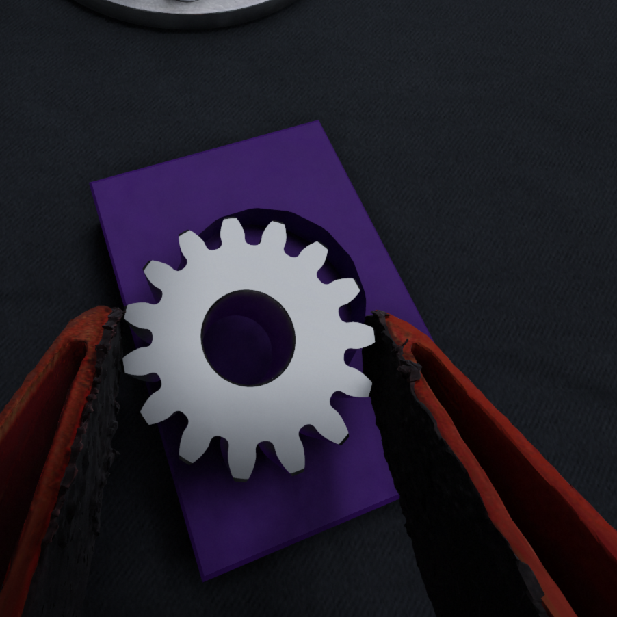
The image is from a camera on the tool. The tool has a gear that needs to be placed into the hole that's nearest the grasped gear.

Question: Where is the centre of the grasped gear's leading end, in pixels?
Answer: [236, 351]
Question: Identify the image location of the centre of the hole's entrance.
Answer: [269, 296]
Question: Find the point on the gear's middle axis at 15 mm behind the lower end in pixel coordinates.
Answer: [242, 343]
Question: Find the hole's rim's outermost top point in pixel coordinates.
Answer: [264, 207]
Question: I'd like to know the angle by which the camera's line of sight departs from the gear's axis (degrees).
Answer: 7
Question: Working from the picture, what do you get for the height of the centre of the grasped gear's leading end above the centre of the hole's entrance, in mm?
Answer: 7.6
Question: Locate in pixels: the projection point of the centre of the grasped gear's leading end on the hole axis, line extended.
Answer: [275, 287]
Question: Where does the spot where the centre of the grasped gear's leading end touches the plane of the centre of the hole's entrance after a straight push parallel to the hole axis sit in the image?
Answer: [232, 356]
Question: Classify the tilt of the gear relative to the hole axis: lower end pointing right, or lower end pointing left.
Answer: right
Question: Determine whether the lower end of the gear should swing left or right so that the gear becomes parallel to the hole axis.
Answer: left
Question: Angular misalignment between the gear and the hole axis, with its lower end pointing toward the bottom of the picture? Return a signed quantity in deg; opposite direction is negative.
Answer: -3
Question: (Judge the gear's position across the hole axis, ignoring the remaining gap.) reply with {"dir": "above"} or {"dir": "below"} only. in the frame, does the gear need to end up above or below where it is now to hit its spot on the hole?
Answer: {"dir": "above"}
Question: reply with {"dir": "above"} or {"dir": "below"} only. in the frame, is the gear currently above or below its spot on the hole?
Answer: {"dir": "below"}
